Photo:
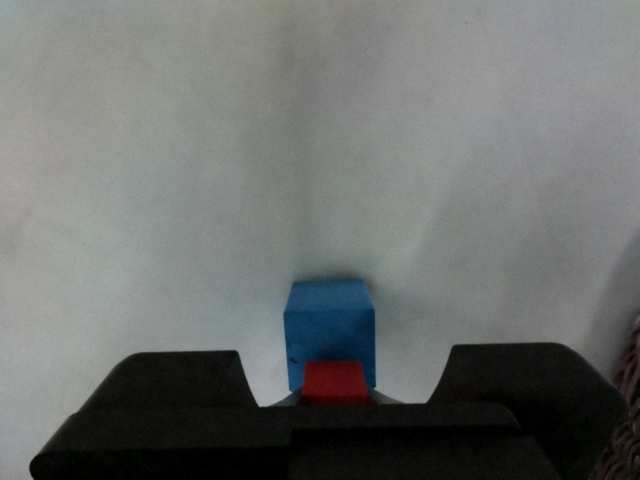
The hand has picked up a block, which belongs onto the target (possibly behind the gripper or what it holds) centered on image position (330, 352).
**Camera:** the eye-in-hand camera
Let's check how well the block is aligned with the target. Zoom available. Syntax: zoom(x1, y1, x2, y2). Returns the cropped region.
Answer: zoom(250, 250, 450, 450)
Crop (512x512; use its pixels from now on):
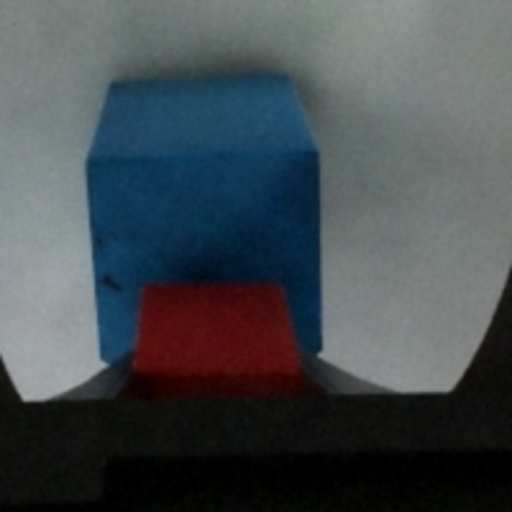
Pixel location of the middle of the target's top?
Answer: [206, 261]
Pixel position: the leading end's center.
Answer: [212, 350]
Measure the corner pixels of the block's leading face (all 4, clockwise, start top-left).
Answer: [142, 282], [282, 281], [282, 416], [145, 416]
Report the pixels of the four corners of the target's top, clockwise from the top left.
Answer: [82, 159], [320, 148], [324, 358], [99, 367]
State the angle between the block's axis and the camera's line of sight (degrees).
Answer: 34°
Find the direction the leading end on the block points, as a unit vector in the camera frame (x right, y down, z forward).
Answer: [0.02, -0.12, 0.99]
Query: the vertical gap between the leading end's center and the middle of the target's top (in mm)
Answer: 9.7 mm
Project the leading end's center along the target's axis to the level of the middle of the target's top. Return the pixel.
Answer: [211, 319]
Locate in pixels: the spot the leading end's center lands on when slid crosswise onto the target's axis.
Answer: [207, 288]
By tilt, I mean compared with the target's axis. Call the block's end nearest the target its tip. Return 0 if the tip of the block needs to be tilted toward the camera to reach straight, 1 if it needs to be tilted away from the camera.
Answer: 0
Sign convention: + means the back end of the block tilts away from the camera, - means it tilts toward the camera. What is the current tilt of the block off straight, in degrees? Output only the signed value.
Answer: -4
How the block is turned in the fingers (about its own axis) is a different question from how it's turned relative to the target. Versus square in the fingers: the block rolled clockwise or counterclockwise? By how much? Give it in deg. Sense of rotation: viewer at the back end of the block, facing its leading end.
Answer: Clockwise, 1°
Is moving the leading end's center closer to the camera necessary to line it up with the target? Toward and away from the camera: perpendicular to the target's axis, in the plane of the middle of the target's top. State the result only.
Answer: Yes
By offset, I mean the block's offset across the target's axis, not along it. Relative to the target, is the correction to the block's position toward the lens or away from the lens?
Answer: Toward the lens
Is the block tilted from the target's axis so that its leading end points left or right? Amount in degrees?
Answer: 0°
